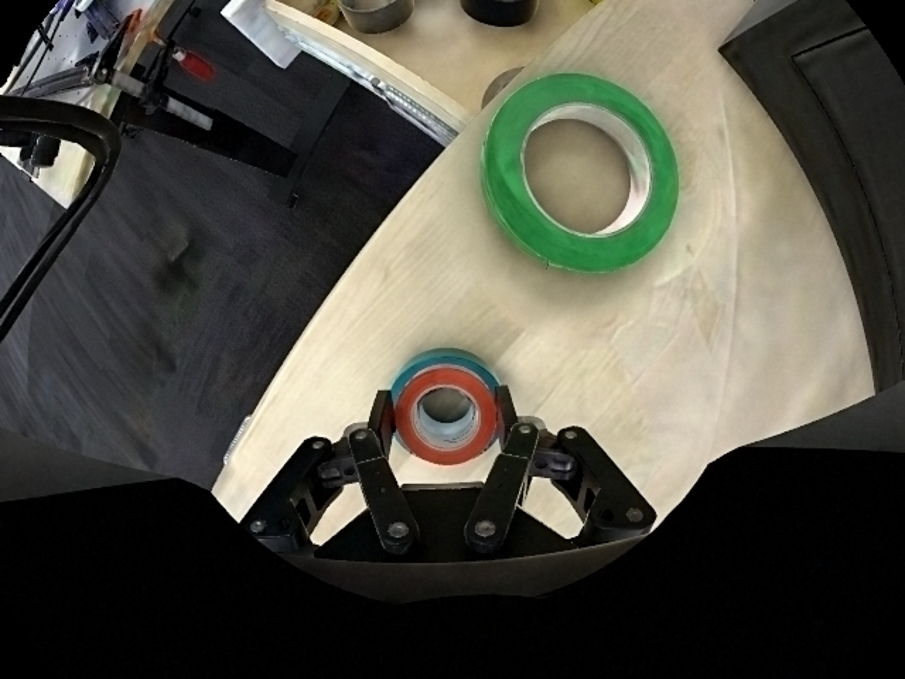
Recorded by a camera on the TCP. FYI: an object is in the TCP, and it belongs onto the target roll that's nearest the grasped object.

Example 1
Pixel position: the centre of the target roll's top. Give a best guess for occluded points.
(446, 414)

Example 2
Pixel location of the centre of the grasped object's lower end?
(446, 409)

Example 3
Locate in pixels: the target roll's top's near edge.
(448, 356)

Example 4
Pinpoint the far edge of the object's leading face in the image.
(444, 452)

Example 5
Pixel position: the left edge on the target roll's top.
(385, 411)

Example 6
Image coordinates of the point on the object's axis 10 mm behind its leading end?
(445, 413)

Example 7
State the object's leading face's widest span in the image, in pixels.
93

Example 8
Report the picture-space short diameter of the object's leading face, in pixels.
88

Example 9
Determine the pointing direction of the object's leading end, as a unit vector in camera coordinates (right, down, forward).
[0.00, -0.04, 1.00]

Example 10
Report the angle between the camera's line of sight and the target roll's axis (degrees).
26.6

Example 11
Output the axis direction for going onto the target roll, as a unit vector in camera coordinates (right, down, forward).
[0.00, -0.25, 0.97]

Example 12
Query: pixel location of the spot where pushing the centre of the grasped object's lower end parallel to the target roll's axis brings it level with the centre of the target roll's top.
(446, 402)

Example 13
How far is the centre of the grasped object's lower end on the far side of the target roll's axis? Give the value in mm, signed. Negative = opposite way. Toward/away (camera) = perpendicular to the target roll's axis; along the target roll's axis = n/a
-8.2

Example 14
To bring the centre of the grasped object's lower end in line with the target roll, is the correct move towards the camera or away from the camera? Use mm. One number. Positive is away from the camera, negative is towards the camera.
8.2

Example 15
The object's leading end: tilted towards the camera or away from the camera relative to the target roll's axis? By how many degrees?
12.1 degrees away
